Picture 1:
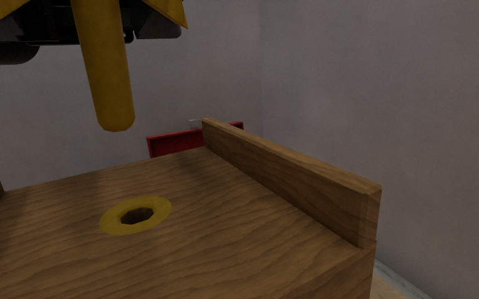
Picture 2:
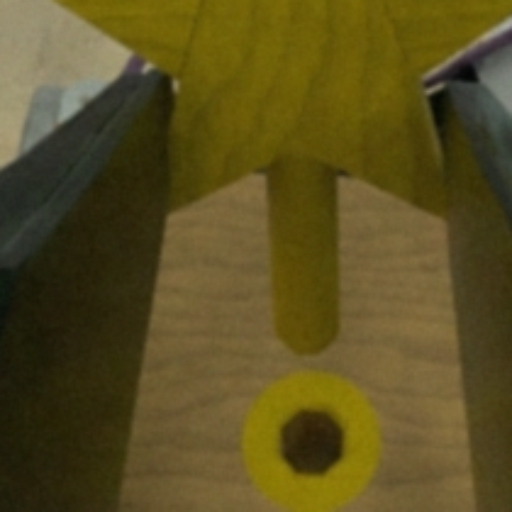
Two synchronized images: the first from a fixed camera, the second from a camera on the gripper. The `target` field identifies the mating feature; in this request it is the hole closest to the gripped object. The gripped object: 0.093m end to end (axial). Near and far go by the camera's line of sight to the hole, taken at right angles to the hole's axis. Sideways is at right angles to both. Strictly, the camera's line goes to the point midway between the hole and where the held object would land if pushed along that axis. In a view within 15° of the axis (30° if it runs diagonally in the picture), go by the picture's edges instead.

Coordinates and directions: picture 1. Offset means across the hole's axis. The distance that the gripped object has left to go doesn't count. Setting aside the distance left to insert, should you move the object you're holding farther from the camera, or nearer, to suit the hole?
Farther

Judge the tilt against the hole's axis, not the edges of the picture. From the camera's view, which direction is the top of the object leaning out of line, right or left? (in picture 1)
Right

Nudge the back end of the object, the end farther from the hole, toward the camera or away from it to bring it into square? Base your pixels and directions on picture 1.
Away from it
